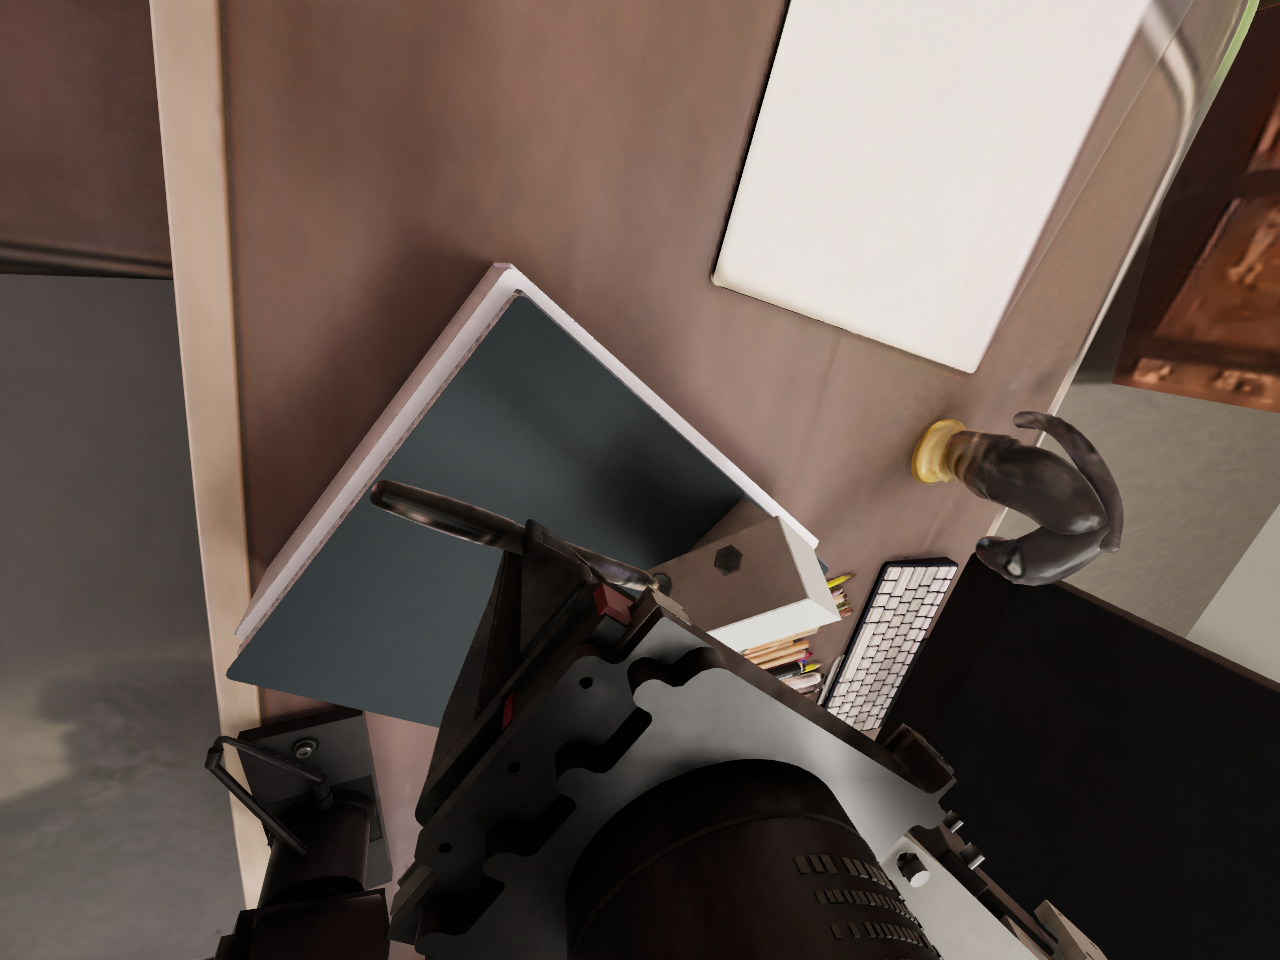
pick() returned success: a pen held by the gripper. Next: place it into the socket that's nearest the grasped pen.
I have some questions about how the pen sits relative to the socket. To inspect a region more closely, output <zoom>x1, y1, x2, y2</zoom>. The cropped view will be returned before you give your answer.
<zoom>600, 530, 700, 630</zoom>
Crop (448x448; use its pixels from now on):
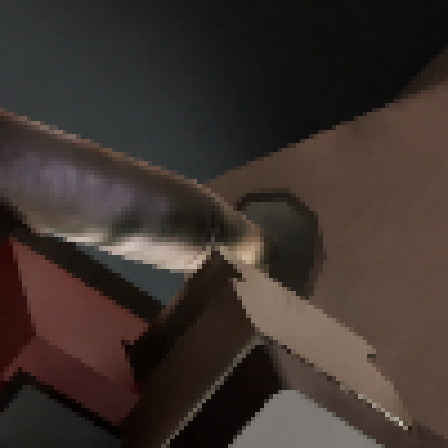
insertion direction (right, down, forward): [0.55, 0.37, 0.74]
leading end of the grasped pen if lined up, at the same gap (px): (249, 253)
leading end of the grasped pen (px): (263, 253)
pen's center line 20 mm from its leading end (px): (165, 219)
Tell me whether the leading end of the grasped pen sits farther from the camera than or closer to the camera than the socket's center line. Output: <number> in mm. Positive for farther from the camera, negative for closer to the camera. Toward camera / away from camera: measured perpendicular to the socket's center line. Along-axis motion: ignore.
-1.8
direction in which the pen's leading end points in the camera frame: [0.55, 0.35, 0.76]
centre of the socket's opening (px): (263, 258)
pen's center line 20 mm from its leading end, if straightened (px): (164, 214)
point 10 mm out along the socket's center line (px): (215, 240)
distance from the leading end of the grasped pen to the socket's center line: 1.9 mm
